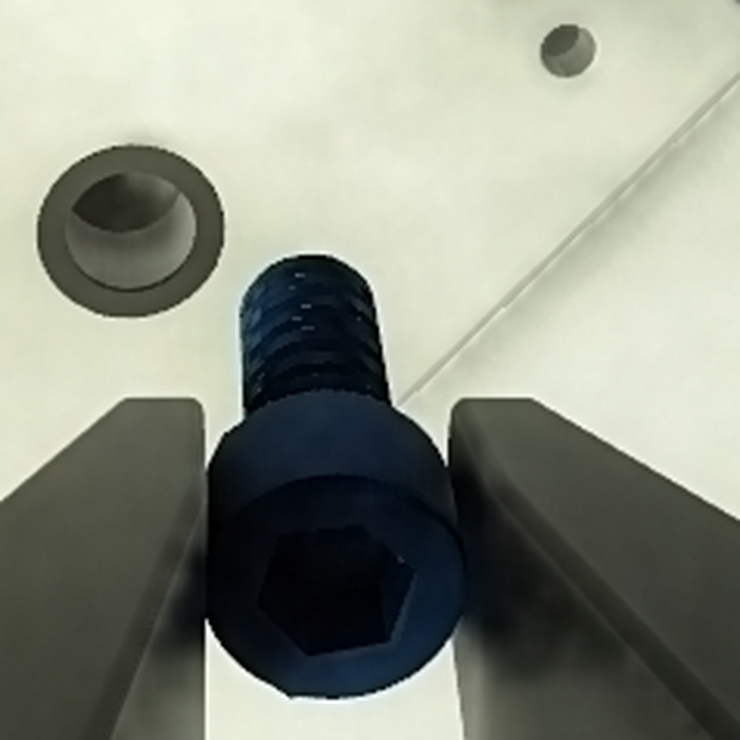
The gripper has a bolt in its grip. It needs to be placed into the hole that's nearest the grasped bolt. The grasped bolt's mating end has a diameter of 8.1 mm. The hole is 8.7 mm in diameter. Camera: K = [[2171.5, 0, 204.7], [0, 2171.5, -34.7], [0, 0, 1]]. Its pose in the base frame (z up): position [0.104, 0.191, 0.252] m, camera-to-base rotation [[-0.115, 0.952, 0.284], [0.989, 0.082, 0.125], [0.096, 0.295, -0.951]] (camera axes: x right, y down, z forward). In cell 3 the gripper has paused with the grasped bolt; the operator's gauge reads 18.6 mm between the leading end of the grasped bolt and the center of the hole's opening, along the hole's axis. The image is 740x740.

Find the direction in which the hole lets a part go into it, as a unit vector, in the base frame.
[0.00, 0.00, -1.00]
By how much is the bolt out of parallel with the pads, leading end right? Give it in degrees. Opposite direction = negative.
1
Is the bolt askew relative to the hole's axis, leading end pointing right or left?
Right
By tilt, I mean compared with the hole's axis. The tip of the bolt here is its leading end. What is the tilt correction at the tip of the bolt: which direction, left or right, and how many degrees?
Left, 6°
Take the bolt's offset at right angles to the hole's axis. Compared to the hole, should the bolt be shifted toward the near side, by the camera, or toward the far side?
Toward the far side, 0.9 mm.
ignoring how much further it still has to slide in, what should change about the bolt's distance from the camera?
make it farther
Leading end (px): (307, 310)
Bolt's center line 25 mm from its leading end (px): (330, 550)
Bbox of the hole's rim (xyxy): [66, 172, 195, 292]
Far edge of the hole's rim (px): (145, 290)
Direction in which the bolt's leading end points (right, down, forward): [0.00, -0.31, 0.95]
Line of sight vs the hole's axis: 24°
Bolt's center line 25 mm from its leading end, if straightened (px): (380, 540)
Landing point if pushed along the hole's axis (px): (268, 187)
